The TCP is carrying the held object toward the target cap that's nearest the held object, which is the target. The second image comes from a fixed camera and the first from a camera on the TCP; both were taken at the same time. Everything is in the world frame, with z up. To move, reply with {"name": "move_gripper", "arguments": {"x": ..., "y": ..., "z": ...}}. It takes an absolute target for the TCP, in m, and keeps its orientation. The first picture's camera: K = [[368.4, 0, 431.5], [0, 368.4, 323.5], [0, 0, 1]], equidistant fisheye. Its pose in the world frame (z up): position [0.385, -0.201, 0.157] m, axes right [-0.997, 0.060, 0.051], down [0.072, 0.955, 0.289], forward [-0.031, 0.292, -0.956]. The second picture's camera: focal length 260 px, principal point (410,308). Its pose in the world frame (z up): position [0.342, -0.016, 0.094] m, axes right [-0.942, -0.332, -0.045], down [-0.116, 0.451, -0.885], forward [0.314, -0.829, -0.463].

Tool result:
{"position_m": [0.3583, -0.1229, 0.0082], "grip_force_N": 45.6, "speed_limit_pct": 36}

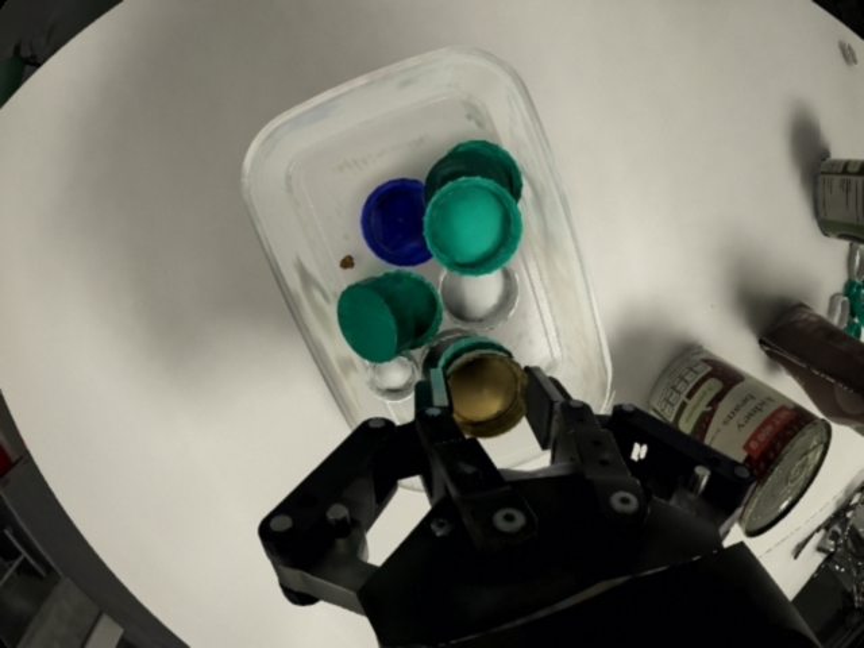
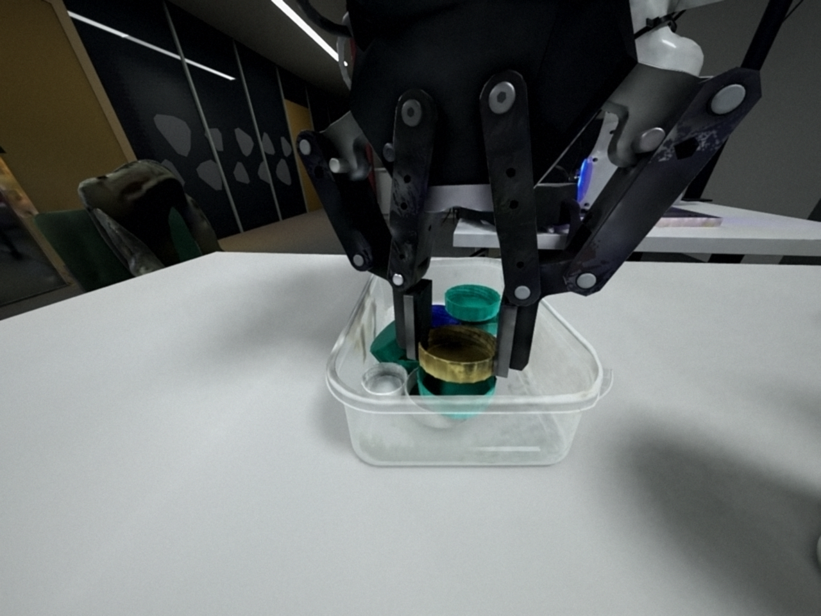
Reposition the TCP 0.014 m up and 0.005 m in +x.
{"name": "move_gripper", "arguments": {"x": 0.3633, "y": -0.1229, "z": 0.0222}}

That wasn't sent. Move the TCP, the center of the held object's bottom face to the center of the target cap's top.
{"name": "move_gripper", "arguments": {"x": 0.3583, "y": -0.1230, "z": -0.0001}}
